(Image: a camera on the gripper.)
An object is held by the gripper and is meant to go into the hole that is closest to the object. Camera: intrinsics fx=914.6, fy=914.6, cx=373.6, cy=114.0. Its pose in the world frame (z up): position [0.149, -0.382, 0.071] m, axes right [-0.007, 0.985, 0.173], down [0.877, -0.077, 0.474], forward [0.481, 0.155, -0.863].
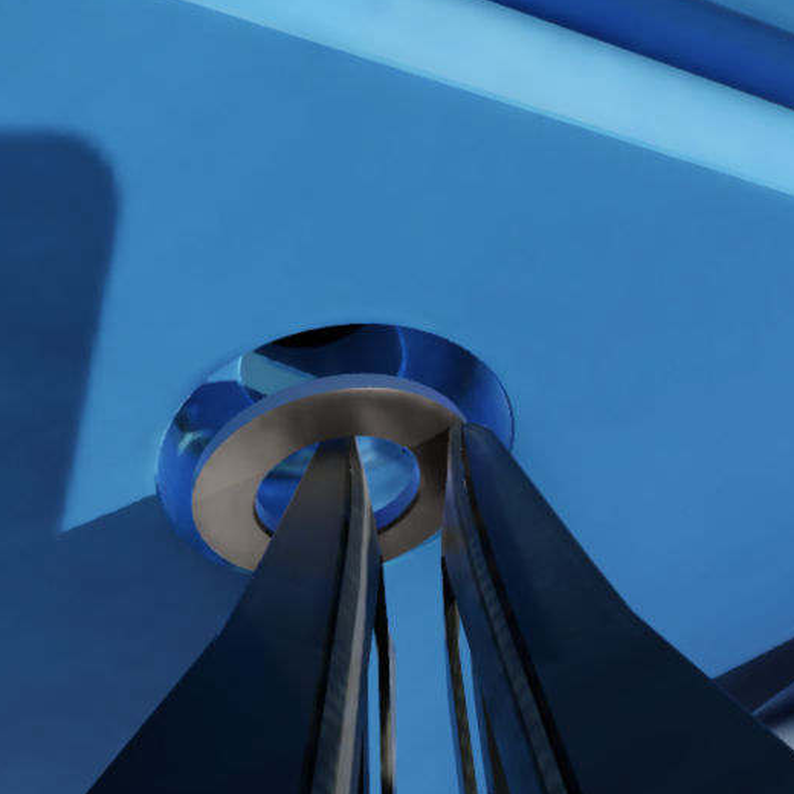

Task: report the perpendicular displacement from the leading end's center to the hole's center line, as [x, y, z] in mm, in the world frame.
[3.5, 1.2, 0.0]
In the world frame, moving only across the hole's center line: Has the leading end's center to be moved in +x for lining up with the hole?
Yes
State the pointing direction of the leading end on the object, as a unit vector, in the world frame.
[-0.05, -0.02, -1.00]
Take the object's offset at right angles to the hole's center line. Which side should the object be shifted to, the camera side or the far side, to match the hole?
The far side, 4 mm.
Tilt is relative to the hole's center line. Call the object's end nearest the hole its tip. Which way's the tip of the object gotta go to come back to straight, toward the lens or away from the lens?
Away
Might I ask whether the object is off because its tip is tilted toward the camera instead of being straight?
Yes
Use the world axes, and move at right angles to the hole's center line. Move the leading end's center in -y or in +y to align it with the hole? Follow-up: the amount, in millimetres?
+y, 1 mm
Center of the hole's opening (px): [341, 462]
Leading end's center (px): [335, 472]
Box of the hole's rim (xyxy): [156, 322, 513, 579]
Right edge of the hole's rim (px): [515, 425]
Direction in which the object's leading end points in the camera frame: [-0.19, -0.52, 0.83]
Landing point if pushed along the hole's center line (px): [330, 441]
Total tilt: 3 degrees
